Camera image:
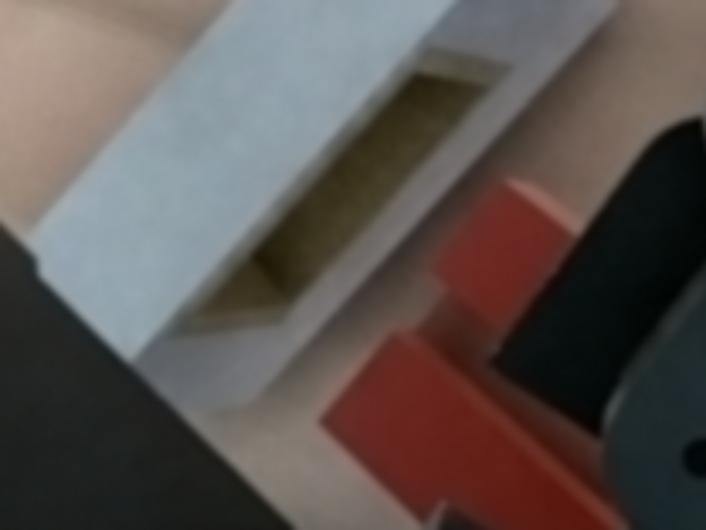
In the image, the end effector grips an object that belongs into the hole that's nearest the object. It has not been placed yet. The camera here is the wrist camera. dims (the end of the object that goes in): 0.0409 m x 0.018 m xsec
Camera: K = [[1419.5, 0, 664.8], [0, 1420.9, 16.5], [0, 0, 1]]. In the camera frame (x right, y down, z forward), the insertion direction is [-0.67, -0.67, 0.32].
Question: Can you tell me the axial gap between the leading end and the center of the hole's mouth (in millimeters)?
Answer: 18.4 mm
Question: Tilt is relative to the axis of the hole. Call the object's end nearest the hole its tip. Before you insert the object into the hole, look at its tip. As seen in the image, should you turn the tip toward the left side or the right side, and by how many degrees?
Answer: The right side, 8 degrees
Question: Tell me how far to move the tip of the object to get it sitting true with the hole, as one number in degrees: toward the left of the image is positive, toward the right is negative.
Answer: -8°
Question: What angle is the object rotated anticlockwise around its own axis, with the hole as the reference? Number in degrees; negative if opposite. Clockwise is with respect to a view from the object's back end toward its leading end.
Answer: -8
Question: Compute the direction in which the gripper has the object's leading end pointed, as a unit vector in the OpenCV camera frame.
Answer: [-0.77, -0.60, 0.23]
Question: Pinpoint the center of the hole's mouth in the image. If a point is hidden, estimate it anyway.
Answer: (348, 196)
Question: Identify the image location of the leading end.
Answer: (427, 294)
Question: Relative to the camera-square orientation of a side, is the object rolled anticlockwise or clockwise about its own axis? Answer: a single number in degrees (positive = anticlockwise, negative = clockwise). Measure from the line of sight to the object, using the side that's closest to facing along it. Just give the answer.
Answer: 13
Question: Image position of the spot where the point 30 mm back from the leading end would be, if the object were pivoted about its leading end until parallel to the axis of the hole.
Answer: (568, 463)
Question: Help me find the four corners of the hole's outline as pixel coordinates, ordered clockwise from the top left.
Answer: (415, 71), (490, 86), (289, 305), (194, 315)
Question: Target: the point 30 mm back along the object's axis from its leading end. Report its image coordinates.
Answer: (593, 439)
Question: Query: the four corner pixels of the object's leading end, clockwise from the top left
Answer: (499, 175), (533, 183), (360, 403), (310, 416)
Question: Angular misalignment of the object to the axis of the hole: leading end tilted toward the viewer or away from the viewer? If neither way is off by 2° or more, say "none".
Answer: Toward
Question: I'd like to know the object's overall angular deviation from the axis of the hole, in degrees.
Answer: 9°
